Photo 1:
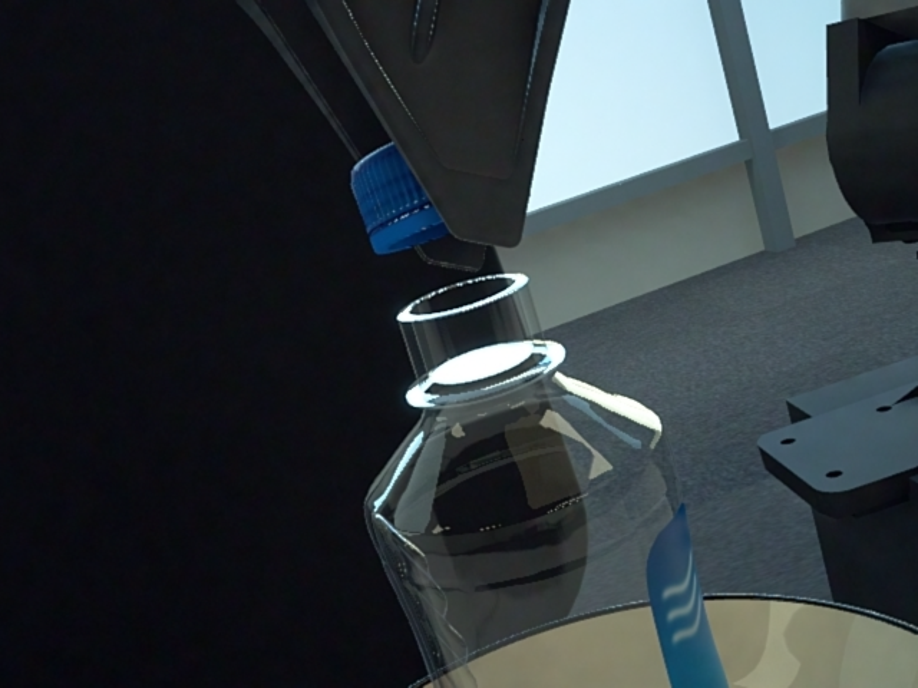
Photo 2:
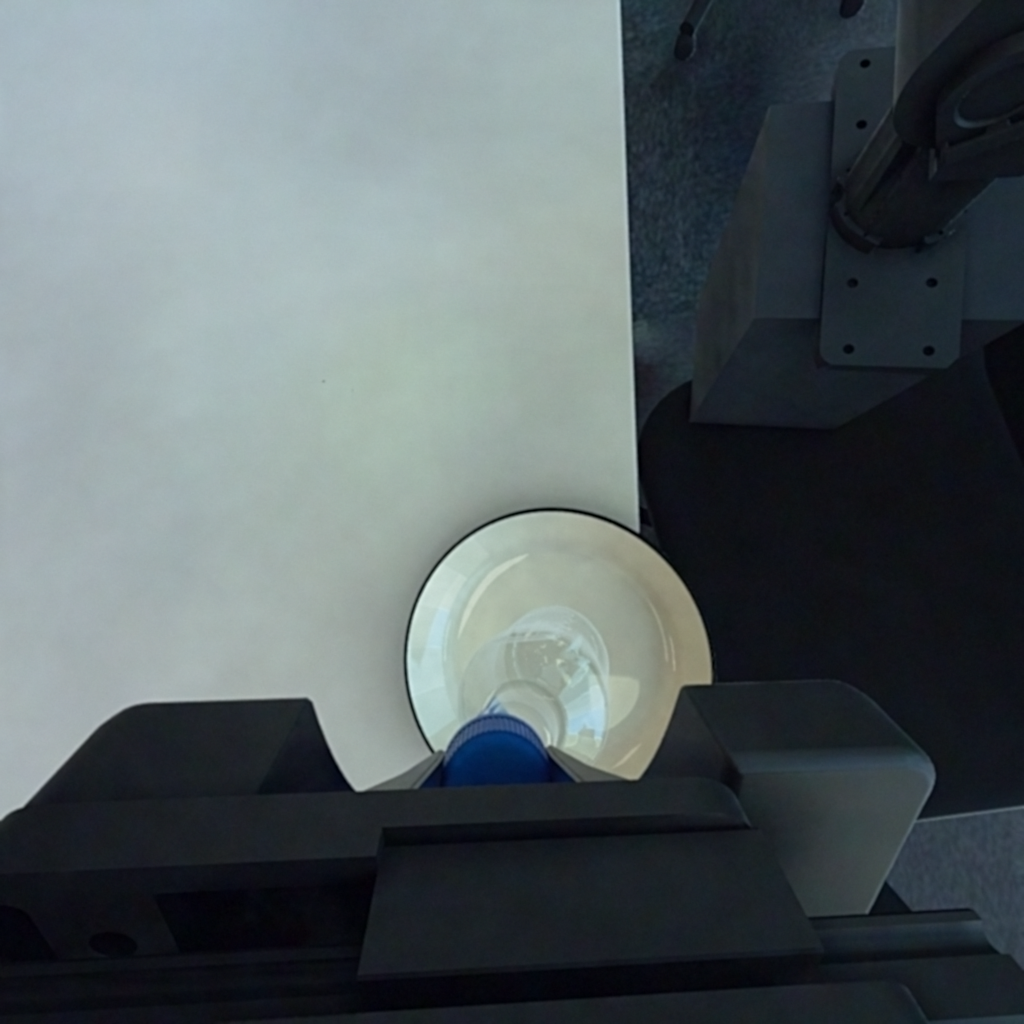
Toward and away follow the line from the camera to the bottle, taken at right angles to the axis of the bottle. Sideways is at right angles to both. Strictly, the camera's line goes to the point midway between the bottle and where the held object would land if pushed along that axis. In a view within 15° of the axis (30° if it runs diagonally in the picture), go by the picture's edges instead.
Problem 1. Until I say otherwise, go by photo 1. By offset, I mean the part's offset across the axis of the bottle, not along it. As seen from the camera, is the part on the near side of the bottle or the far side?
near
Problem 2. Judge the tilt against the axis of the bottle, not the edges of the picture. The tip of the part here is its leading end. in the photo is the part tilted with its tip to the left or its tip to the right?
right
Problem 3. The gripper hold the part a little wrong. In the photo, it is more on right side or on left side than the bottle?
Right side
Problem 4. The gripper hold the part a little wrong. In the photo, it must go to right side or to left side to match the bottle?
Left side
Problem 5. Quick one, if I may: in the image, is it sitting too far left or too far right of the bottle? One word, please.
right
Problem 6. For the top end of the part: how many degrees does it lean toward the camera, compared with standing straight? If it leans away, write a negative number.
-14°
